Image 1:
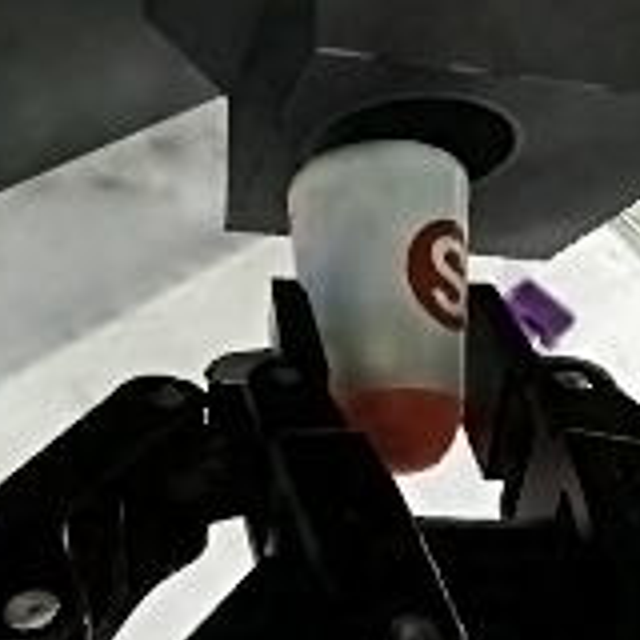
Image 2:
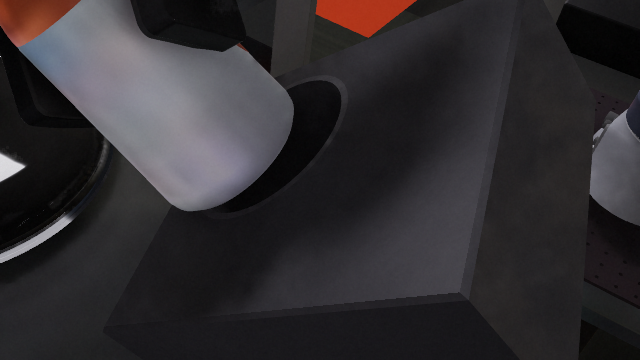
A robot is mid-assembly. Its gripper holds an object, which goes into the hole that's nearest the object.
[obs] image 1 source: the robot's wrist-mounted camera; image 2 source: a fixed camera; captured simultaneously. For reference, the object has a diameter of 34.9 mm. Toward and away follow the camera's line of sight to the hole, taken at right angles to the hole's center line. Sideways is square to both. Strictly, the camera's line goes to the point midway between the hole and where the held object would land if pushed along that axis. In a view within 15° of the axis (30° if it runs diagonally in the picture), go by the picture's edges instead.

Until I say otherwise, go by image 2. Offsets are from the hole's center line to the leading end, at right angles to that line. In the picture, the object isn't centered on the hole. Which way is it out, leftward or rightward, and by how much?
Leftward, 7 mm
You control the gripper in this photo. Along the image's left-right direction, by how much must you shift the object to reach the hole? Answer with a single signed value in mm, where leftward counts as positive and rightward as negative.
-7 mm
